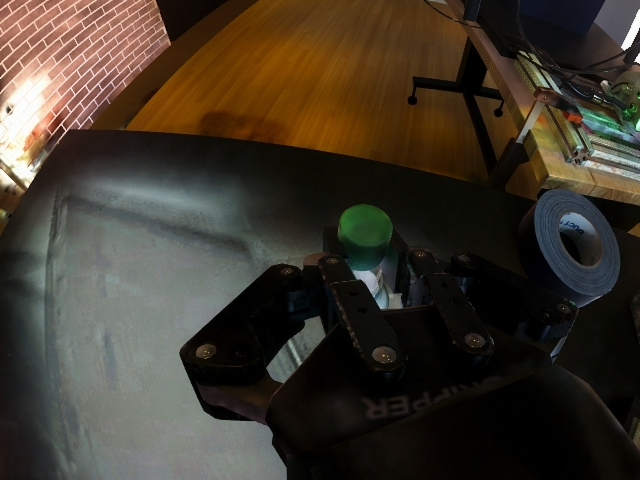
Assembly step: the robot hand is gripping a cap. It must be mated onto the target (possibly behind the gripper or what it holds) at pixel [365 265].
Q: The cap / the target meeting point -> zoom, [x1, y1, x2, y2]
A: [290, 210, 400, 320]
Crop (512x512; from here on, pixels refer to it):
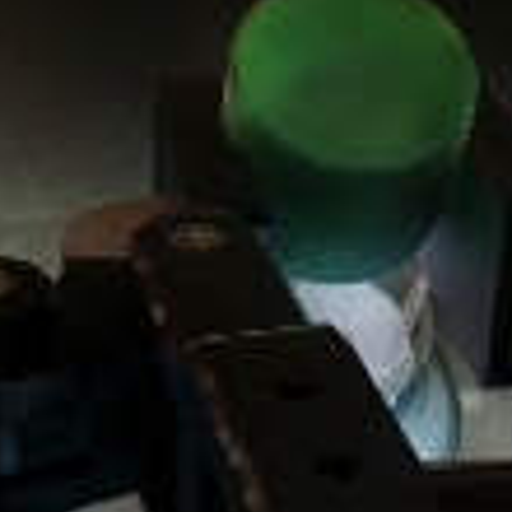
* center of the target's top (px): (351,260)
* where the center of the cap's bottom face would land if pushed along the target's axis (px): (317,256)

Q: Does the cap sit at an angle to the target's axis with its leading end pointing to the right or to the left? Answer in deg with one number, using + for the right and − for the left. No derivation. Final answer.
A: -2

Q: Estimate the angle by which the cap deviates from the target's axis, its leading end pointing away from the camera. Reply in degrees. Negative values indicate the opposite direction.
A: -7

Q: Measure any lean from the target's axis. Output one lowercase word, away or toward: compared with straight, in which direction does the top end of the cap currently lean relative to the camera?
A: away
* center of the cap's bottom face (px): (327,188)
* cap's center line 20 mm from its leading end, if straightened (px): (341,99)
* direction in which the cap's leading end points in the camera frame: [-0.02, 0.56, 0.83]
